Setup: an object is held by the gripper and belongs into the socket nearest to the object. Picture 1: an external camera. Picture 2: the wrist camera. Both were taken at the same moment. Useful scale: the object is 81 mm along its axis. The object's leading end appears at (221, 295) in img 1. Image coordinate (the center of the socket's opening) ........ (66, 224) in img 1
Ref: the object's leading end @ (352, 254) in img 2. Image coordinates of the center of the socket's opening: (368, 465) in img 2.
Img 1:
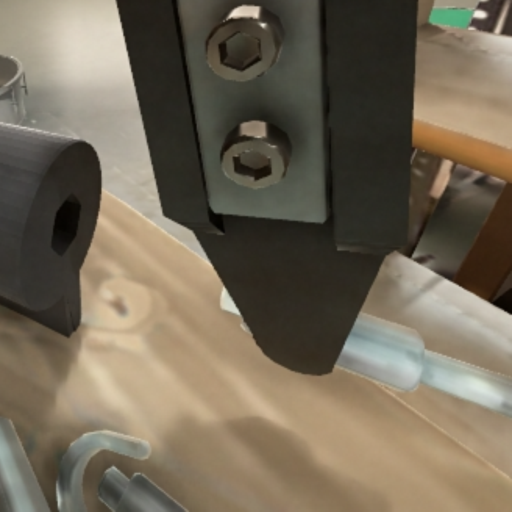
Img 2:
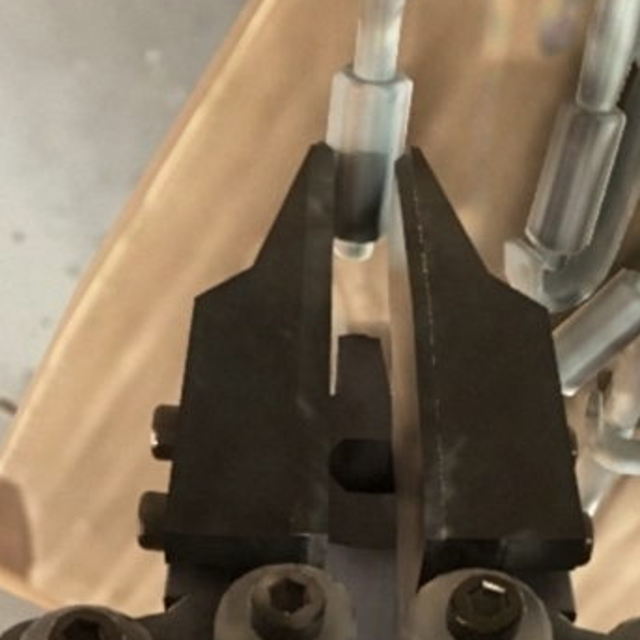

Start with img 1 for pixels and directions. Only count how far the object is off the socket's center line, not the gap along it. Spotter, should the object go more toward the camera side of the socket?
Yes
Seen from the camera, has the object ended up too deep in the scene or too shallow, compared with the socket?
Too deep
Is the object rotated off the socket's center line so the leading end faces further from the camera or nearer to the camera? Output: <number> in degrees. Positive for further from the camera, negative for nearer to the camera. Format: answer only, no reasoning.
1
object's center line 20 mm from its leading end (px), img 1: (381, 351)
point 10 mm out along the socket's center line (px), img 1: (120, 242)
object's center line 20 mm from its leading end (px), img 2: (370, 102)
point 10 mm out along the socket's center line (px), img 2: (376, 402)
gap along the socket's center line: 25 mm
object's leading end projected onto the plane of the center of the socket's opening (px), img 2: (335, 422)
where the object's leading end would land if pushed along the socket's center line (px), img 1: (79, 244)
